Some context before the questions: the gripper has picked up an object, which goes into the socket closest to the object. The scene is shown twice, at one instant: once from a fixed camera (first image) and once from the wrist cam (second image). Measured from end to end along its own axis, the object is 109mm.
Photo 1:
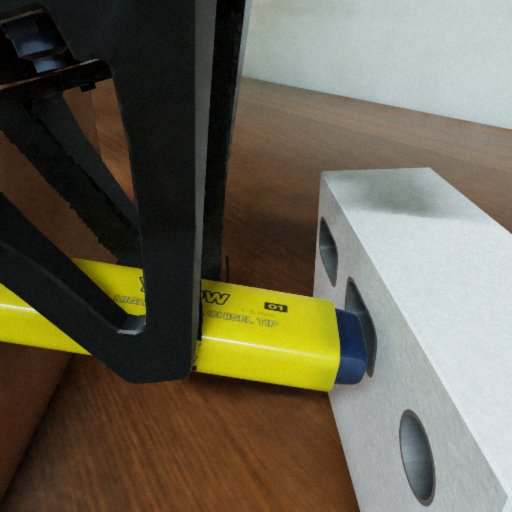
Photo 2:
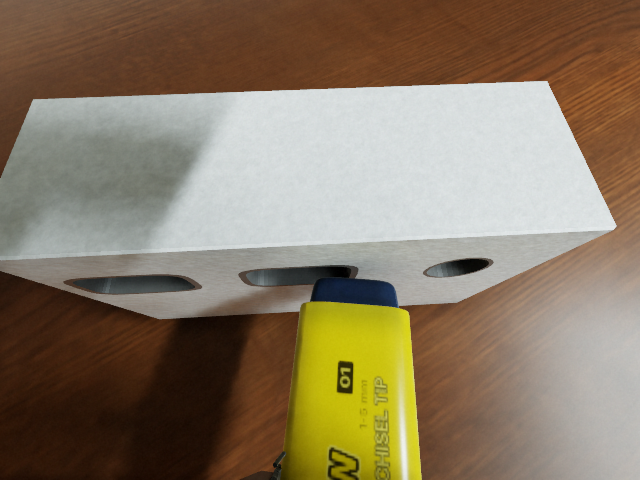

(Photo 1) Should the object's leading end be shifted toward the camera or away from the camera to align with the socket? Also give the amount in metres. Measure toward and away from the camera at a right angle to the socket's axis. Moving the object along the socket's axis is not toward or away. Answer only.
Away, 0.0119 m
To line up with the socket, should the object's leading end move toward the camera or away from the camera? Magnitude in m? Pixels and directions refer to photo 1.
Away, 0.0119 m
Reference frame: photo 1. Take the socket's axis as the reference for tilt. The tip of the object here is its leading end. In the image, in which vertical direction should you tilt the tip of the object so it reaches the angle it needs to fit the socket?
Up
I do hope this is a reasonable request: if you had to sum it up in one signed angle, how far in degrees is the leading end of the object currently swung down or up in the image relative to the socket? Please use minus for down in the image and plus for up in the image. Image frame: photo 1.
-12°
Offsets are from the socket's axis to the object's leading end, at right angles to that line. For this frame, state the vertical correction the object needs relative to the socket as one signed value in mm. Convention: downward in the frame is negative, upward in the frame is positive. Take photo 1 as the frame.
+6.1 mm
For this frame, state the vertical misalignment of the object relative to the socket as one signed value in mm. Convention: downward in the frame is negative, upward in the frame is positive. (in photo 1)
-6.1 mm
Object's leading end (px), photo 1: x=360, y=348
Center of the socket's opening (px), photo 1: x=358, y=323
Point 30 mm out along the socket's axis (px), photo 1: x=245, y=329
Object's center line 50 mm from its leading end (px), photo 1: x=151, y=314
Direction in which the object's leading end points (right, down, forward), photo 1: [0.99, 0.16, 0.01]
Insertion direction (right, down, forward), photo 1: [1.00, -0.04, 0.05]
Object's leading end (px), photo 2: x=353, y=284
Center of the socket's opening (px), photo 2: x=299, y=276
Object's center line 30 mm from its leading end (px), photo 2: x=350, y=432
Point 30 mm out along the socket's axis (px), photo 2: x=303, y=412
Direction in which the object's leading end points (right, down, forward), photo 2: [0.08, -0.85, 0.52]
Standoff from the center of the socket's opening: 0.0034 m
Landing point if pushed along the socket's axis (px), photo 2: x=352, y=270
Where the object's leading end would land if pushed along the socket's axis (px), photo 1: x=374, y=347
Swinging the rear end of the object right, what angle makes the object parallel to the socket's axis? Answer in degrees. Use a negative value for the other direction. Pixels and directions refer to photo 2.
+8
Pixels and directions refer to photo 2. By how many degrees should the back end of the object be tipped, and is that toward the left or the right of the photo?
8°, toward the right.
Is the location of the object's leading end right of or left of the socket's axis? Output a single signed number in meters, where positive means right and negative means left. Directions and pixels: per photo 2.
+0.0131
